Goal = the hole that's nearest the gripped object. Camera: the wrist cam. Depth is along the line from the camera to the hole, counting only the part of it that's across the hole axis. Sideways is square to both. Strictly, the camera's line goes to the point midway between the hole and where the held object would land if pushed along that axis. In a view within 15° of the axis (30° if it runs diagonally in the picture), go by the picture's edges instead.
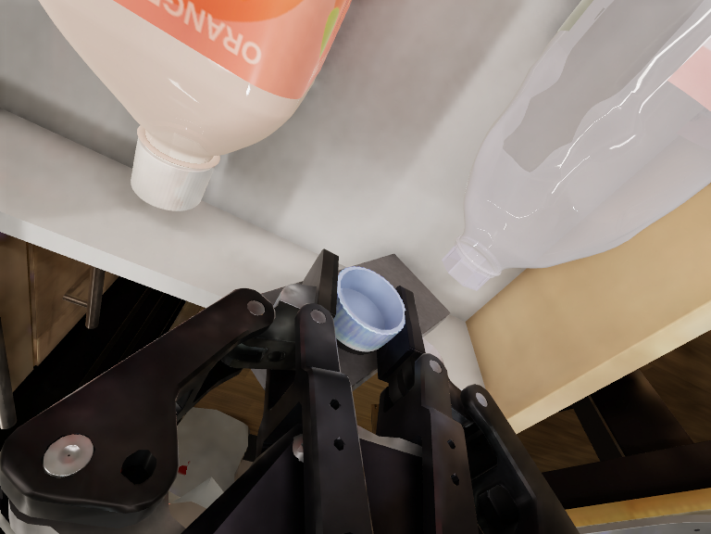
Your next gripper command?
Tilt the gripped object's back end 2 degrees left, pivoting on its leading end. Shift the gripped object 14 mm farther from the camera. Then push it straight in.
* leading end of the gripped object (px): x=354, y=317
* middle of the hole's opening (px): x=349, y=322
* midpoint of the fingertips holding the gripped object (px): x=359, y=284
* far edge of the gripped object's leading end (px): x=369, y=299
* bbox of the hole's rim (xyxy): [317, 294, 380, 354]
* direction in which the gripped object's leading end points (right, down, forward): [-0.51, 0.64, 0.58]
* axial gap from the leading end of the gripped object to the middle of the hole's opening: 16 mm
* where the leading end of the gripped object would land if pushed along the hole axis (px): x=336, y=339
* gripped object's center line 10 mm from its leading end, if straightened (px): x=366, y=302
